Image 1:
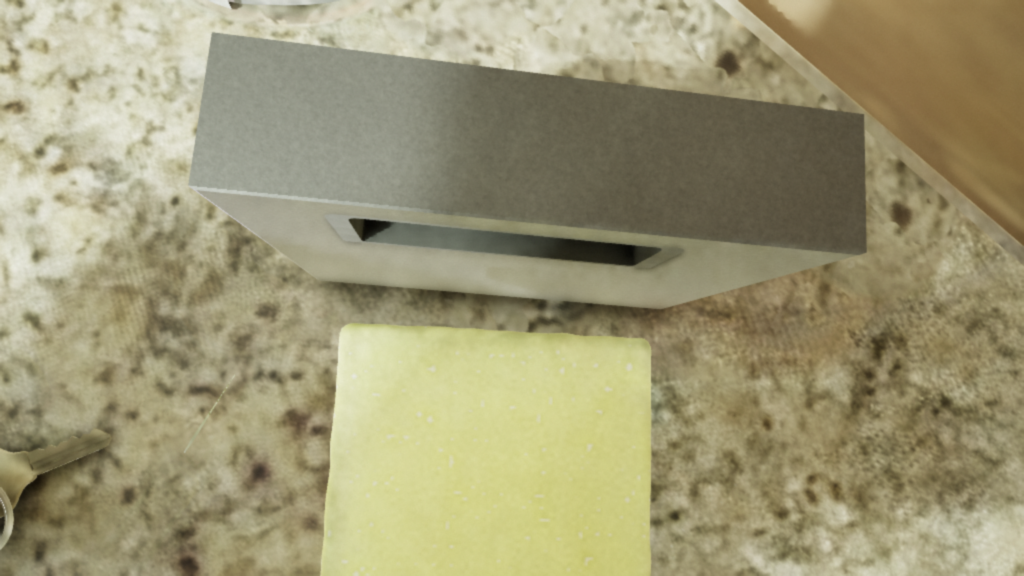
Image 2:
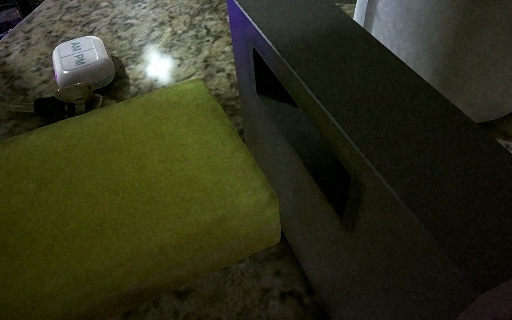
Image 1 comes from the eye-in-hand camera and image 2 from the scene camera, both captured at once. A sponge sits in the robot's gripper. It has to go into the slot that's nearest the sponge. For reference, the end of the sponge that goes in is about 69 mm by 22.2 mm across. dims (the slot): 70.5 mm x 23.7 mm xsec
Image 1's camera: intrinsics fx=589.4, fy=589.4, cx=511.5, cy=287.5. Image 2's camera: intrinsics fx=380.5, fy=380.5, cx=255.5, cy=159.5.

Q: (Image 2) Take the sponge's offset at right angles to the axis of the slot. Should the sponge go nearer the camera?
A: Yes
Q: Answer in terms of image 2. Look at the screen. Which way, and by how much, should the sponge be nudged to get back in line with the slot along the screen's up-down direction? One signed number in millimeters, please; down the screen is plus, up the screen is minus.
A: -1 mm
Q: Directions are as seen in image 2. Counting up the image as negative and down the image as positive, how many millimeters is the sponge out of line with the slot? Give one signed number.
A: +1 mm
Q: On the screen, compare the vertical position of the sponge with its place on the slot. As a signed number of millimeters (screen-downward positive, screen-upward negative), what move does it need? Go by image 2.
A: -1 mm
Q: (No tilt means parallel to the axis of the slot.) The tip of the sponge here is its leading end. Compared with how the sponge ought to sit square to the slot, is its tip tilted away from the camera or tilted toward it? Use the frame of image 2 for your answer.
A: Away from the camera
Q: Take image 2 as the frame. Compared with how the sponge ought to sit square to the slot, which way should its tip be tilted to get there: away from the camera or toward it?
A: Toward it
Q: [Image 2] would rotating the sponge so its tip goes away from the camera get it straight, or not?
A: no
